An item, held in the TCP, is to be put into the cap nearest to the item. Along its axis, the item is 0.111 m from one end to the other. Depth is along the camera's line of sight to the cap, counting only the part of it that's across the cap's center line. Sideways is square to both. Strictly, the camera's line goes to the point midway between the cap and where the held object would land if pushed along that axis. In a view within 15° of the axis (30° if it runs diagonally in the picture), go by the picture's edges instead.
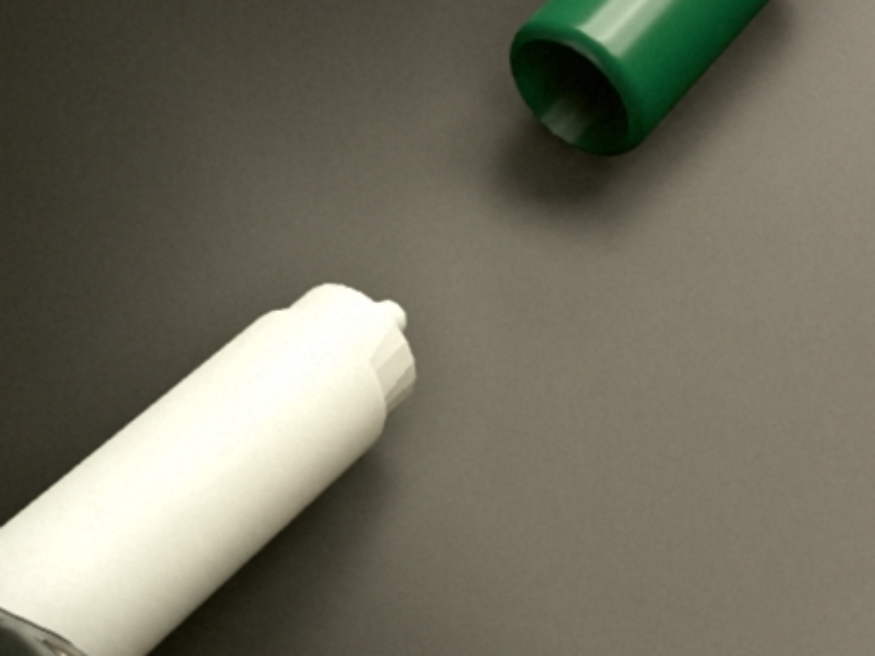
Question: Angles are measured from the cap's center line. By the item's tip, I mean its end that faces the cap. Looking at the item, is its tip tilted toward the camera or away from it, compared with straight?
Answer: away
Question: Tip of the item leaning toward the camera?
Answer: No
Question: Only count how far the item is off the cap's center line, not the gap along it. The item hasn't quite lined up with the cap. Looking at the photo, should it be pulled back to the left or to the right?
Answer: It should be pulled back to the left.
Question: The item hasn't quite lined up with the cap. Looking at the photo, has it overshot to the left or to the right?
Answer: It has overshot to the right.
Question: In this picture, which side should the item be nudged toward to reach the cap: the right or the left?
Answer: It should be nudged toward the left.
